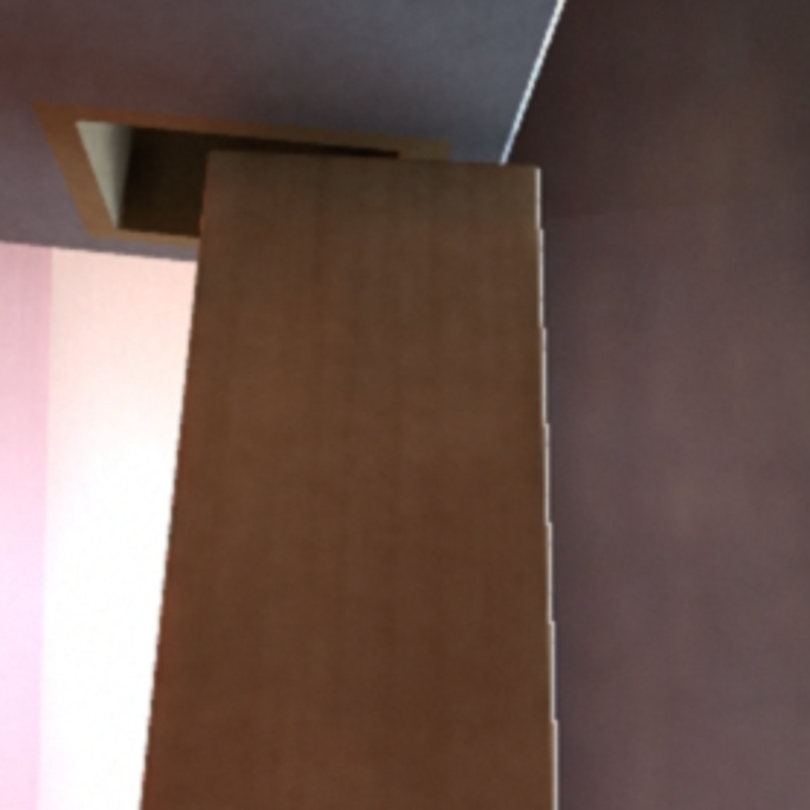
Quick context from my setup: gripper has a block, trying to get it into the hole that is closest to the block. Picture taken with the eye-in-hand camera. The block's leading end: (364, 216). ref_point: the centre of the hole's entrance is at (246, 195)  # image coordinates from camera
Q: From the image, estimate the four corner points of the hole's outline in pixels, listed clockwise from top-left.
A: (74, 120), (409, 152), (389, 257), (115, 229)
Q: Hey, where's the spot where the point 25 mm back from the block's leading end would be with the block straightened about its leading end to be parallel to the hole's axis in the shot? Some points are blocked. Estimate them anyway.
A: (344, 401)
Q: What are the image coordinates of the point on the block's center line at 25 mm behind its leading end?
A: (357, 396)
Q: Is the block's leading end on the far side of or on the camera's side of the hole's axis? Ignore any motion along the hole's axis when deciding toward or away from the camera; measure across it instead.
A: Camera's side
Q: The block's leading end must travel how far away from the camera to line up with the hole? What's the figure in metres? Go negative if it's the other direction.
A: 0.0078
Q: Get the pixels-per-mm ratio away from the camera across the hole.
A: 3.5
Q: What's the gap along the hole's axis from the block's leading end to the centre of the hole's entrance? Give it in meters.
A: 0.0050 m
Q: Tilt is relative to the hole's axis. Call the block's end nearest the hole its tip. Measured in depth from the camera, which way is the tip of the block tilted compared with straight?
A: Away from the camera
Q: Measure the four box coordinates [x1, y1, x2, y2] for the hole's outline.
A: [74, 120, 409, 257]
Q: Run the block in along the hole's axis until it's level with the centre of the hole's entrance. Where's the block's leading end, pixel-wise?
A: (368, 181)
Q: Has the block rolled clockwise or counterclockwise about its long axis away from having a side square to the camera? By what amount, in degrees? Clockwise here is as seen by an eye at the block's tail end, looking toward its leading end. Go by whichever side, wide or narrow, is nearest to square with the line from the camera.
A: 3 degrees clockwise
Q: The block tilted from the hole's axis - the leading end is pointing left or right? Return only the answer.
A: Left
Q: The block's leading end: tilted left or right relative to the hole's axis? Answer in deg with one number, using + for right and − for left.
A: -3
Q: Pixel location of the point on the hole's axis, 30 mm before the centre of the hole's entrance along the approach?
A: (215, 402)
